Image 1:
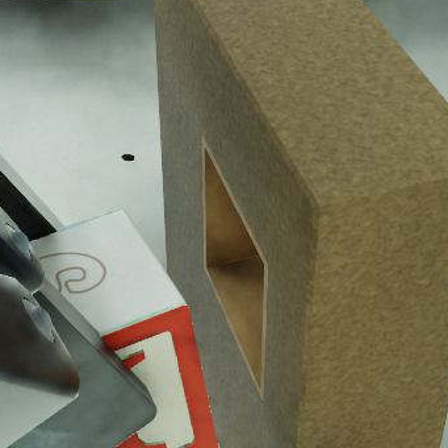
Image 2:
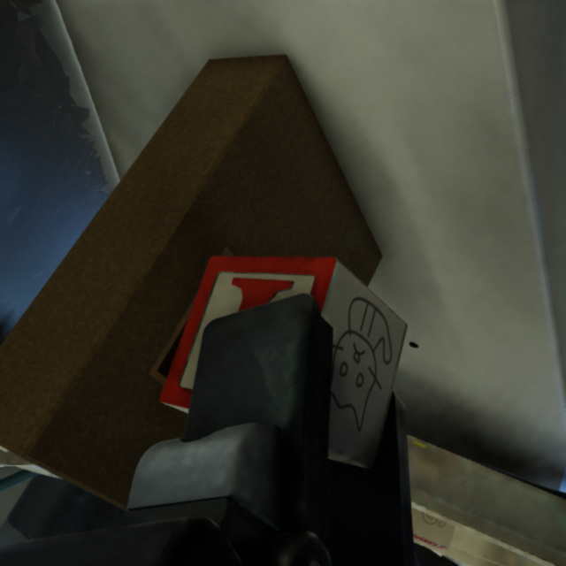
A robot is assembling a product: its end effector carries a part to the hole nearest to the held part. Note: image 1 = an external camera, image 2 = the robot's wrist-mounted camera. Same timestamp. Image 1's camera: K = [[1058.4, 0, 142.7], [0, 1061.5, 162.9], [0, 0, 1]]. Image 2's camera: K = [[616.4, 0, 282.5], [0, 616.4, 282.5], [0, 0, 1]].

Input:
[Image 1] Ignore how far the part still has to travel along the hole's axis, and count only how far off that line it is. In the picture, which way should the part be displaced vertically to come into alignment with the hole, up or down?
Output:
Up

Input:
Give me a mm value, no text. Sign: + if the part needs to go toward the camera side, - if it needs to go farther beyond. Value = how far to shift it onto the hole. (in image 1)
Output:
-15.2

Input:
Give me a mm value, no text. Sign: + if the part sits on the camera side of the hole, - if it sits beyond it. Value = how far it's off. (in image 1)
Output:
15.2

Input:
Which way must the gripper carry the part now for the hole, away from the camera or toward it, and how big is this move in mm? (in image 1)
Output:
Away from the camera, 15.2 mm.

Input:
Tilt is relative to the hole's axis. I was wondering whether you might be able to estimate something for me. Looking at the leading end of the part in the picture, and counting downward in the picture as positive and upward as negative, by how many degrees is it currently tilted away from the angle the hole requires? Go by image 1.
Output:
-8°

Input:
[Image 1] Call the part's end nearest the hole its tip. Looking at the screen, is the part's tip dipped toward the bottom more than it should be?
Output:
No

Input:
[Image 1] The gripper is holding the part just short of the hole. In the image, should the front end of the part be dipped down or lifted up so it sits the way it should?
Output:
down
